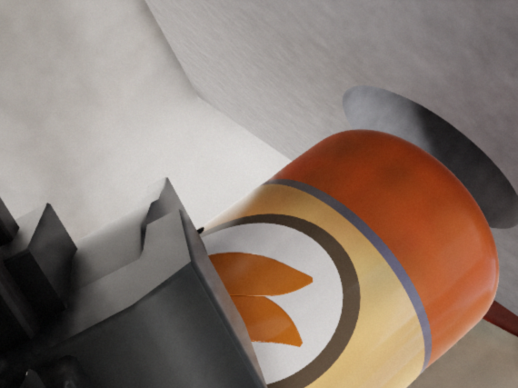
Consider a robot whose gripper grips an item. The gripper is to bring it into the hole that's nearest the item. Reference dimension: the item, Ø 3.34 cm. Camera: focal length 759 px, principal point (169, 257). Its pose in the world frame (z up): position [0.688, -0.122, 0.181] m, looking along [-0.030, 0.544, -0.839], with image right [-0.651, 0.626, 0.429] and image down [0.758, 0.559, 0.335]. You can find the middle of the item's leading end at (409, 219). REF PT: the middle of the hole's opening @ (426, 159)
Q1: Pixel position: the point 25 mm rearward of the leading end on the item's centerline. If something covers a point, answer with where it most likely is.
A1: (285, 320)
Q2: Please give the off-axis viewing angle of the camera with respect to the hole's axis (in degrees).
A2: 71 degrees
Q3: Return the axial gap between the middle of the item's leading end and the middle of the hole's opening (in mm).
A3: 13.5 mm
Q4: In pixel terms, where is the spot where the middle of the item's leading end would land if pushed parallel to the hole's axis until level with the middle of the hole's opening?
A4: (469, 148)
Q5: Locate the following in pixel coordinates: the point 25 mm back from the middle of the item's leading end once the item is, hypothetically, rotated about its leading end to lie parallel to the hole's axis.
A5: (297, 352)
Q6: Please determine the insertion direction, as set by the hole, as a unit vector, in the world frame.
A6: [-1.00, 0.00, 0.00]
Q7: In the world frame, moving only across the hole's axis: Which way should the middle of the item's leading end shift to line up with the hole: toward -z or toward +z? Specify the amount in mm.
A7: -z, 13.0 mm
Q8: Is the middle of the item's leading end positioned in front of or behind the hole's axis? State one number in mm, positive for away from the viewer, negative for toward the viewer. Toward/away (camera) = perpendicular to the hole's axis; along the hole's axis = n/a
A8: -14.3
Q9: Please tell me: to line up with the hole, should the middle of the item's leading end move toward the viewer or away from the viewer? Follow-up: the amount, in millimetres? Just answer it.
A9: Away, 14.3 mm
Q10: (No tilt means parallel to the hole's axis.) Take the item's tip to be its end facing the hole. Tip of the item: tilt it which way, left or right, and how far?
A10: 9° to the left
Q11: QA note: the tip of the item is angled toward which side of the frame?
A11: Right
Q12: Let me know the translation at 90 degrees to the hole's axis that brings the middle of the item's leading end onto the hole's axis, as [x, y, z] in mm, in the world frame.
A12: [0.0, 7.1, -13.0]
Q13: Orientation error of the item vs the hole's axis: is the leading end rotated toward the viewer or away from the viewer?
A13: Away
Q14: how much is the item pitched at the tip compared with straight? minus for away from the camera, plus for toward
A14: -20°
